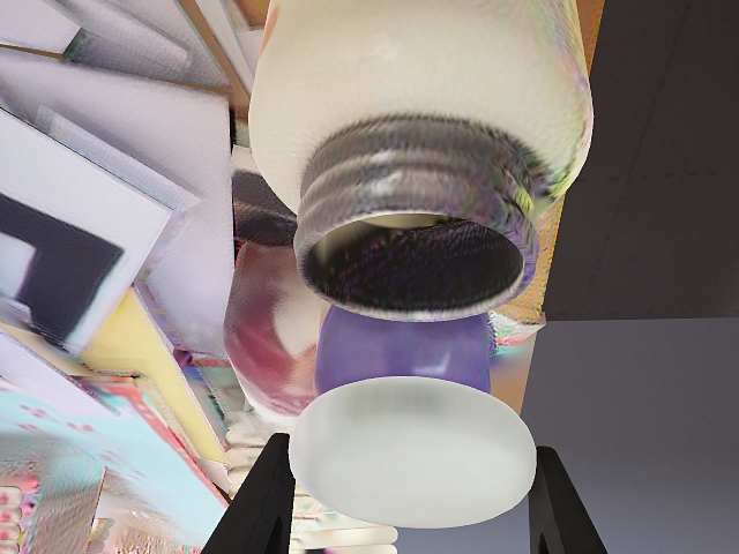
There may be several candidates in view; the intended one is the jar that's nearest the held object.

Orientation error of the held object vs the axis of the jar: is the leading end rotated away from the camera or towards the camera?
Away
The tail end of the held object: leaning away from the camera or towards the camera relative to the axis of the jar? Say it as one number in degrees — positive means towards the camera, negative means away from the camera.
12
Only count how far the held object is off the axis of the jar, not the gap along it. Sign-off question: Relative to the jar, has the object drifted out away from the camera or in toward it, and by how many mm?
Out away from the camera, 23 mm
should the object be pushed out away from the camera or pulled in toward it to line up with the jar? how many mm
pulled in toward the camera, 23 mm
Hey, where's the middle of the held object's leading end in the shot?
(411, 425)
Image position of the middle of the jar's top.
(414, 273)
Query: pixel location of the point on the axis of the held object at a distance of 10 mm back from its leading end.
(410, 470)
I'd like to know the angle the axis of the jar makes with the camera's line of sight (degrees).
62
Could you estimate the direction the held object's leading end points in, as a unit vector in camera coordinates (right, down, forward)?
[0.08, -0.76, 0.64]
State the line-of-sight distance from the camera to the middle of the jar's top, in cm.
12.0 cm
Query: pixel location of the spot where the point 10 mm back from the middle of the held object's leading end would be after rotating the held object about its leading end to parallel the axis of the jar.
(410, 473)
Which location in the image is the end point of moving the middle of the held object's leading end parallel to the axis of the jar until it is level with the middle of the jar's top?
(413, 321)
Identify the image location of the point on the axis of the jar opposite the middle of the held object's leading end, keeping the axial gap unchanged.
(411, 393)
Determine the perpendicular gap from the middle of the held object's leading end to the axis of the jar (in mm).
23
